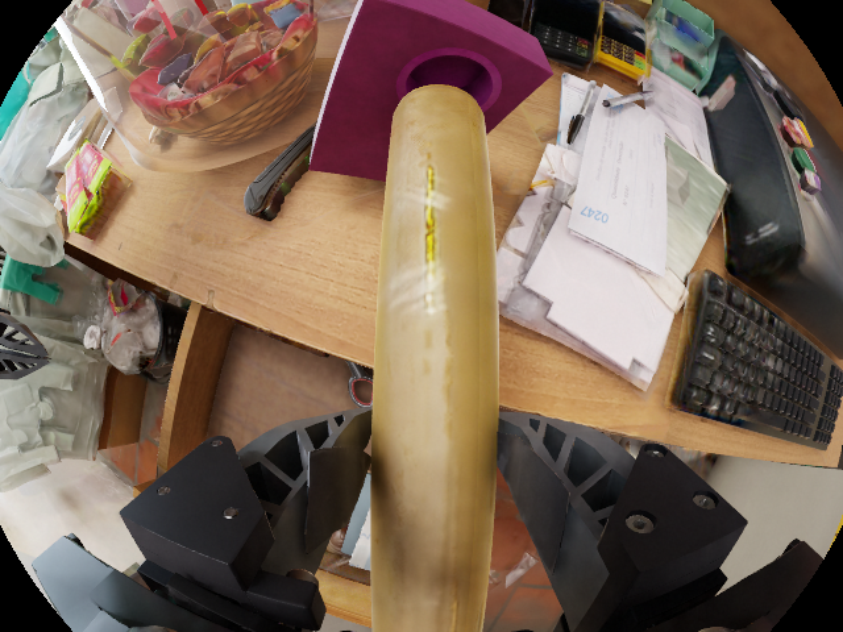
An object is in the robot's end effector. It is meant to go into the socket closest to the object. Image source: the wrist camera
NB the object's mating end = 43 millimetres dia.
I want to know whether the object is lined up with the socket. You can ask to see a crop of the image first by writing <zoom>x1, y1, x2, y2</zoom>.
<zoom>200, 0, 670, 470</zoom>
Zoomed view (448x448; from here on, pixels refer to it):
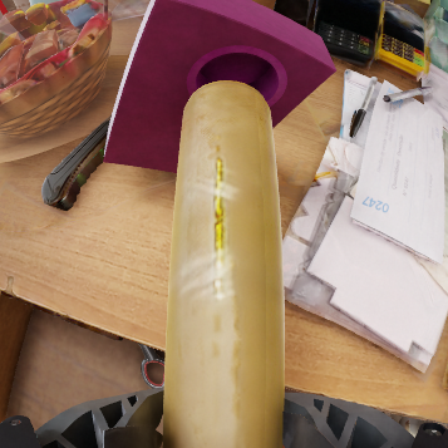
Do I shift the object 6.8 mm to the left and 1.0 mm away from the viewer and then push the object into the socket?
Not yet. That move goes the wrong way. Swing the object's rear end 2.9 degrees to the right and 3.2 degrees away from the viewer, pivoting on its leading end. Shift the object 6.8 mm to the right and 1.0 mm away from the viewer. Then slide it straight in.
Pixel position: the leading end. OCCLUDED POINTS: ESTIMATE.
(227, 110)
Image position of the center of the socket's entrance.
(237, 84)
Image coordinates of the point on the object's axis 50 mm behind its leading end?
(227, 190)
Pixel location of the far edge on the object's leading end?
(230, 136)
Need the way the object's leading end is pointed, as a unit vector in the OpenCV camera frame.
[0.03, -0.98, 0.20]
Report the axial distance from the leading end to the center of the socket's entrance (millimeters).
21.7 mm
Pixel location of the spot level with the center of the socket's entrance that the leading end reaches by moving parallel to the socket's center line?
(224, 83)
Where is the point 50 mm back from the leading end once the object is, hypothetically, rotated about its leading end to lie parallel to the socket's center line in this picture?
(233, 193)
